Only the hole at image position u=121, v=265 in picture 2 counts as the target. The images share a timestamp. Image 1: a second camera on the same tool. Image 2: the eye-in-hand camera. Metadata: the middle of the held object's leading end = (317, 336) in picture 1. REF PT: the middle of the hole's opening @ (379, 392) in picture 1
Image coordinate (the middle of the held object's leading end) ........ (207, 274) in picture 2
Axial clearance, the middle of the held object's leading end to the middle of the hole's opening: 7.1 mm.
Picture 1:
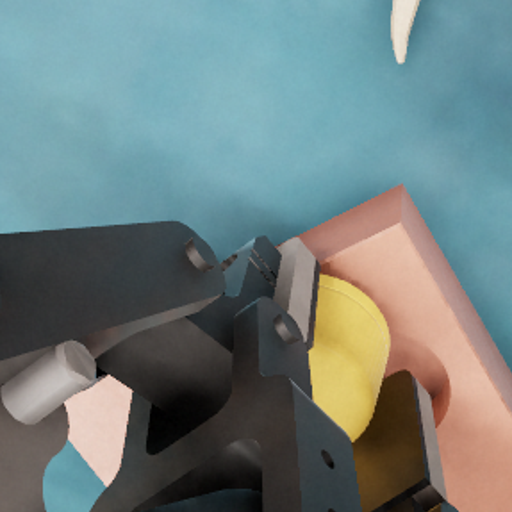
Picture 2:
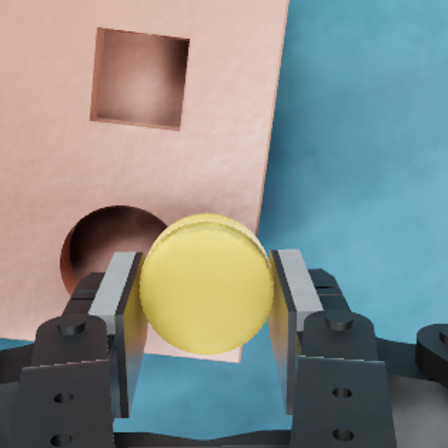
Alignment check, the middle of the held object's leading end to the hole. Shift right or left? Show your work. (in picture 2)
Leading end at (207, 274), hole at (121, 265)
Gap along the axis ≈ 7.1 mm
Pushed straight in, it lands at (207, 266)
Its miss has a component of 83.8 px right
Scale that way ≈ 3.89 px/mm
Offset = 83.8 / 3.89 = 21.5 mm
=> left
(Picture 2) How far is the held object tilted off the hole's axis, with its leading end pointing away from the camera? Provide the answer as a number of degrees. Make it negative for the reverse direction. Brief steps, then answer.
If it were straight, the held object would be seen about 17° from end-on
It's seen about 10° from end-on
Its back end leans 17 - 10 = 7° closer to the camera, so its leading end points farther from the camera
=> 7
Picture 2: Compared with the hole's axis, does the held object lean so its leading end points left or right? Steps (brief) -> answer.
Leading end at (207, 274)
20 mm back along its center line: (206, 290)
If it were straight, that would be at (207, 301)
The difference has a component of 3.0 px left
At about 4.58 px/mm, that's 3.0 / 4.58 = 0.7 mm
Its back end leans asin(0.7 / 20) = 2° that way, so its leading end points right
=> right
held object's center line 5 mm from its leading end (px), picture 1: (311, 350)
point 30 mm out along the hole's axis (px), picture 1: (372, 481)
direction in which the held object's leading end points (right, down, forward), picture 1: [0.17, -0.46, 0.87]
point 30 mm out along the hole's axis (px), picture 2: (104, 305)
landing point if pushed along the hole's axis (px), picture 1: (320, 319)
